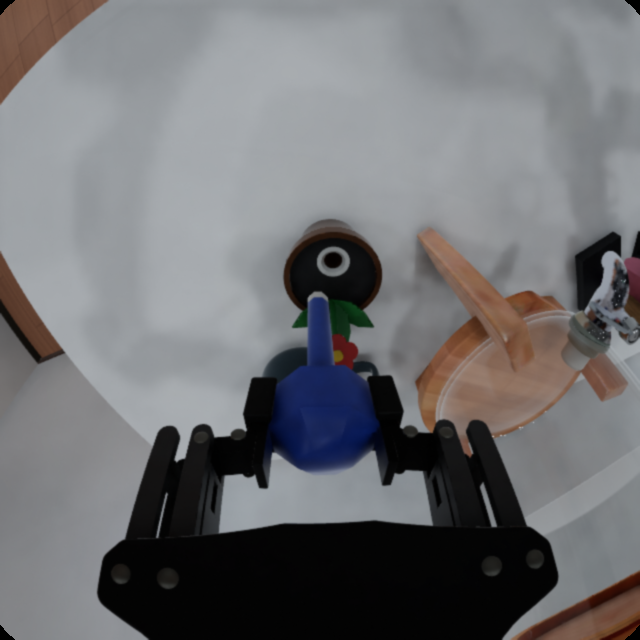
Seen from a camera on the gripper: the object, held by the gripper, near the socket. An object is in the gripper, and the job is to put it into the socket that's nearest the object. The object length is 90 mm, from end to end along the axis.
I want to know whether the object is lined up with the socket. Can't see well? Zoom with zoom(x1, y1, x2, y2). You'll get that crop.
zoom(270, 230, 400, 360)
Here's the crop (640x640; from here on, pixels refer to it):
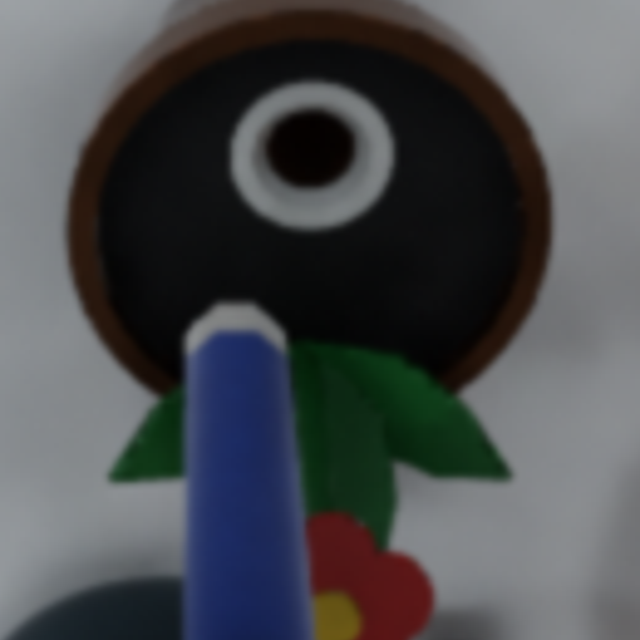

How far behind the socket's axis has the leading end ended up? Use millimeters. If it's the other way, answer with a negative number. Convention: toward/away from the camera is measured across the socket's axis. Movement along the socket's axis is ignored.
-5.2

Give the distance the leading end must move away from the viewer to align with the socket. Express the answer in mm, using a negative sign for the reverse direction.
5.2

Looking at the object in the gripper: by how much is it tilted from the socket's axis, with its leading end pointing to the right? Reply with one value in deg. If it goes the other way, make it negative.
-1

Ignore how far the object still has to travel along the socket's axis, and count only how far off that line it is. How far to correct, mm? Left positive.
-10.5 mm

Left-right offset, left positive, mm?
10.5 mm

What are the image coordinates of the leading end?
[234, 338]

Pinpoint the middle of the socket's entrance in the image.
[312, 157]

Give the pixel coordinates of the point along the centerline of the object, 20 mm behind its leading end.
[240, 450]

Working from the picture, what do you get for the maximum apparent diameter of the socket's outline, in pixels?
111

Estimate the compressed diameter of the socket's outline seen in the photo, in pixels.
99

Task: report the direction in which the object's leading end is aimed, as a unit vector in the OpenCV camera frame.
[-0.03, -0.57, 0.82]

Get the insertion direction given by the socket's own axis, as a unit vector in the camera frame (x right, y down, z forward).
[-0.01, -0.58, 0.81]

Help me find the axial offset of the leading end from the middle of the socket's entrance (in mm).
53.9

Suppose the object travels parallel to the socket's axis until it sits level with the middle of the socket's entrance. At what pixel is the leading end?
[231, 128]
